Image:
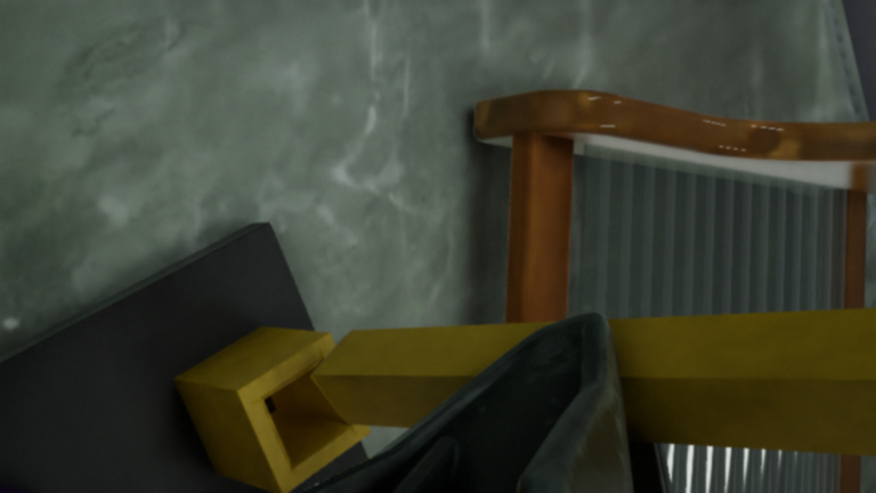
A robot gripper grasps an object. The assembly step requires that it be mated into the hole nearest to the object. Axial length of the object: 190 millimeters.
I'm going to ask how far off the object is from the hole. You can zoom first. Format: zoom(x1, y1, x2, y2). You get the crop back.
zoom(190, 173, 510, 493)
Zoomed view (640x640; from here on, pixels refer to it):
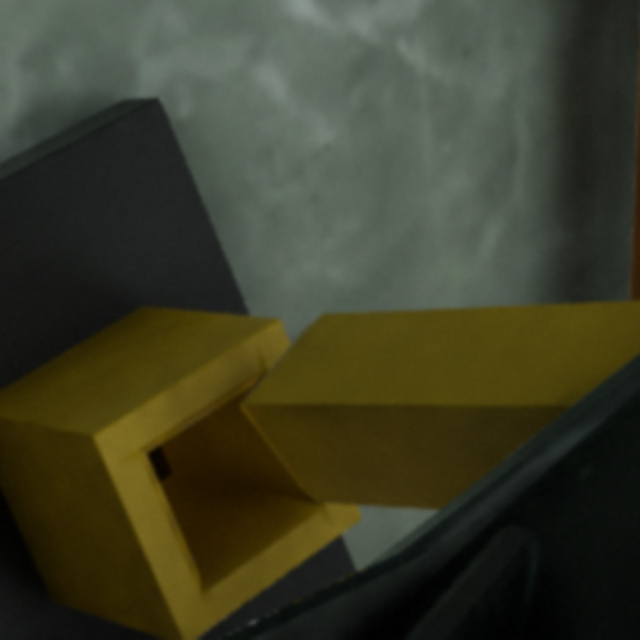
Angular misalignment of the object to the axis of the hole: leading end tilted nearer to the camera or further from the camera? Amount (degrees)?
Nearer, 3°
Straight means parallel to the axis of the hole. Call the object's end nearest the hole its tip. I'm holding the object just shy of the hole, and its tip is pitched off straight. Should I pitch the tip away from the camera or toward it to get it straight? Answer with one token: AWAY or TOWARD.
AWAY
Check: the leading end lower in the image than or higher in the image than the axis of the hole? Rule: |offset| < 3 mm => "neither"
Higher
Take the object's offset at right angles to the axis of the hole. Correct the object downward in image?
Yes
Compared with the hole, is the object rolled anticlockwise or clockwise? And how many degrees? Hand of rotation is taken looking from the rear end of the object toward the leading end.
Anticlockwise, 14°
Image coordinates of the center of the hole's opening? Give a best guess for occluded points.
(234, 479)
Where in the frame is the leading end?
(303, 407)
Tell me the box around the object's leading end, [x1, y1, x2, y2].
[232, 319, 371, 496]
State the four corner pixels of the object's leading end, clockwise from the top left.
(306, 319), (371, 409), (301, 496), (232, 405)
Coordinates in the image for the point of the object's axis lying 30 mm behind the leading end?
(500, 409)
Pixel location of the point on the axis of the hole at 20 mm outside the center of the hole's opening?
(340, 501)
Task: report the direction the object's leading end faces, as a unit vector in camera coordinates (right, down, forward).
[-0.69, 0.08, 0.72]
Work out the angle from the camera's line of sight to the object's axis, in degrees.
38°
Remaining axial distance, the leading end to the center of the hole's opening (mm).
12.2 mm
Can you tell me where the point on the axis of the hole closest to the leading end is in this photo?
(297, 492)
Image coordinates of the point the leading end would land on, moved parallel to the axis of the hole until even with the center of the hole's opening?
(240, 398)
